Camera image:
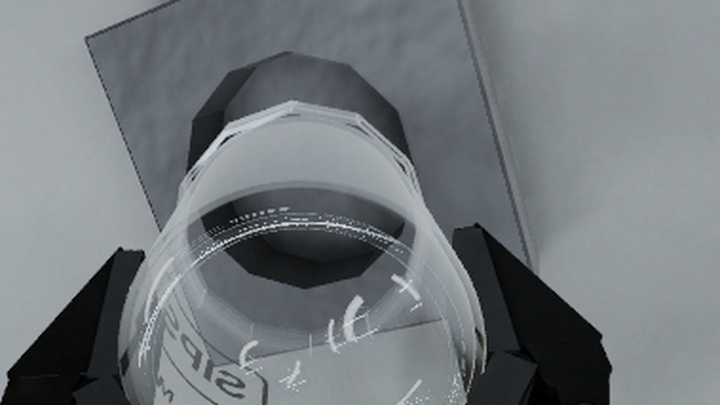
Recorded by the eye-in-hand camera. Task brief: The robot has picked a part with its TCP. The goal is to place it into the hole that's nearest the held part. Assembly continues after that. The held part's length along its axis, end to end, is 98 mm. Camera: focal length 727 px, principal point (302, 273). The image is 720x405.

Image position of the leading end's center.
(301, 225)

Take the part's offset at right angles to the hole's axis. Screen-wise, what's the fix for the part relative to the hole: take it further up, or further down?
Take it further up on the screen.

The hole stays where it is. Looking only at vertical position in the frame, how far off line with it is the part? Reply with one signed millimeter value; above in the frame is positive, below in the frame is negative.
-12.9 mm

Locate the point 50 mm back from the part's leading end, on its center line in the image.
(301, 282)

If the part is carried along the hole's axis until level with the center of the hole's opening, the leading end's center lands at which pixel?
(310, 216)

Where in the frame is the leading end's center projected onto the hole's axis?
(285, 183)

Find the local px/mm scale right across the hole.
3.0

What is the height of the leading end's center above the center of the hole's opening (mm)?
10.8 mm

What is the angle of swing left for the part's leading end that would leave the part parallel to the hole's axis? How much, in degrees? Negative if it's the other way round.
-16

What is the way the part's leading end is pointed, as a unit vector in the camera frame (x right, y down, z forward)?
[0.00, -0.35, 0.94]

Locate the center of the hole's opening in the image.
(295, 176)
